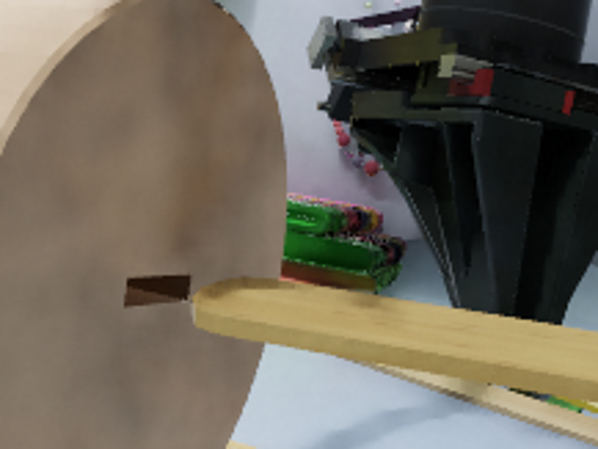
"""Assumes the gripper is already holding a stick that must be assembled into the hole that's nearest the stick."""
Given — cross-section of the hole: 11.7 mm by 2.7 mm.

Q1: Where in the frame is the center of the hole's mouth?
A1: (159,289)
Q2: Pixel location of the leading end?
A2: (201,297)
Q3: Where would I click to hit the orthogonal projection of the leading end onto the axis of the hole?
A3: (203,299)
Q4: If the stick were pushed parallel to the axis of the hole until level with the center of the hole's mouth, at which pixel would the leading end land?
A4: (157,287)
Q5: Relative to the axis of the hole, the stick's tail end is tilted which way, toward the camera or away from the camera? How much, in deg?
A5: 0.4° toward
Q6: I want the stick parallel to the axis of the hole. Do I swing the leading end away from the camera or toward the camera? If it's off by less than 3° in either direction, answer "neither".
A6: neither
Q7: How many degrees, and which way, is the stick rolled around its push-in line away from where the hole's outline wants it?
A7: 15.3° counterclockwise.
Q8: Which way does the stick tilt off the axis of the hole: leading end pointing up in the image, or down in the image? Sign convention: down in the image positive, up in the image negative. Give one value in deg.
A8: +2.6
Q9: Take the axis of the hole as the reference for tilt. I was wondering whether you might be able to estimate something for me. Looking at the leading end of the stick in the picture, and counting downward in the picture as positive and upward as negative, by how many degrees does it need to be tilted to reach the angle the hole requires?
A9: -2.6°
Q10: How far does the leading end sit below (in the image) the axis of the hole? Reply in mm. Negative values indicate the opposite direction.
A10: -0.2
